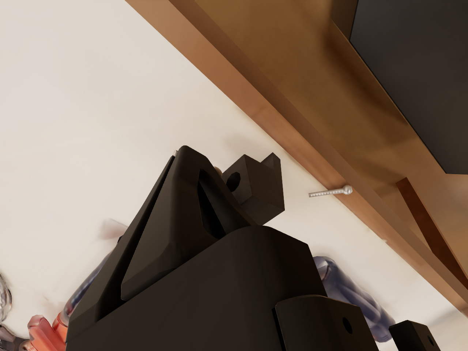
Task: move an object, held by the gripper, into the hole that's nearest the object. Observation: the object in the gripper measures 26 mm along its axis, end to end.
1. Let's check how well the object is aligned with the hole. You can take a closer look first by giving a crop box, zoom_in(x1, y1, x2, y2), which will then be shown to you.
zoom_in(180, 140, 280, 240)
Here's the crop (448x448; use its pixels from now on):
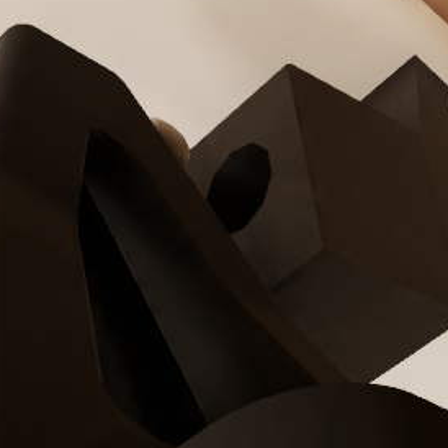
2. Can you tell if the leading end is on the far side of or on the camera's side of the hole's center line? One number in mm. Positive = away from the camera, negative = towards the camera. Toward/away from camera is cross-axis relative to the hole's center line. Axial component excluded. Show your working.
Leading end at x=178, y=160, hole at x=237, y=189
Gap along the axis ≈ 6.7 mm
Pushed straight in, it lands at x=225, y=182
Its miss has a component of 14.4 px away from the camera
Scale that way ≈ 4.99 px/mm
Offset = 14.4 / 4.99 = 2.9 mm
Final answer: 2.9
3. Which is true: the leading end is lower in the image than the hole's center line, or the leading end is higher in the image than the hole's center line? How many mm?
higher, 0.1 mm
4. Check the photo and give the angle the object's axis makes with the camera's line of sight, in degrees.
59°
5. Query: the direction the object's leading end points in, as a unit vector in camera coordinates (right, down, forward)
[0.75, 0.38, 0.55]
